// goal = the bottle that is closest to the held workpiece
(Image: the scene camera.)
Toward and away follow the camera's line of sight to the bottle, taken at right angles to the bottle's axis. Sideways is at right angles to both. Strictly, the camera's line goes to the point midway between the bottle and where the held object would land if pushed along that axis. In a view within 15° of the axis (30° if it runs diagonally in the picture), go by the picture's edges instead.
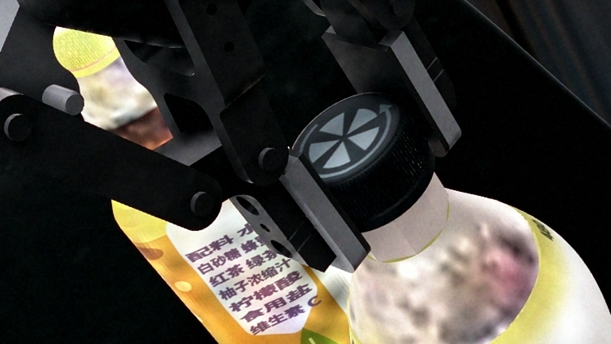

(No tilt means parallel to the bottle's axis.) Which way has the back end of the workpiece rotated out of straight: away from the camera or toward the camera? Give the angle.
Away from the camera, 4.0°
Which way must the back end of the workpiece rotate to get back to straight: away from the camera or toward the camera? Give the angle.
Toward the camera, 4.0°
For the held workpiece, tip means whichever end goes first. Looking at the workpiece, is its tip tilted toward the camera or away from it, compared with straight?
toward
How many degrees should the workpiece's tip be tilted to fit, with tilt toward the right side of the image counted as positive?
-1.6°
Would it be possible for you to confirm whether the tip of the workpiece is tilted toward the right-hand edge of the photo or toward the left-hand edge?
It is tilted toward the right-hand edge.
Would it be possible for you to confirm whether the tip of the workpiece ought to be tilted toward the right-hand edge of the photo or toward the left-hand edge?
It ought to be tilted toward the left-hand edge.
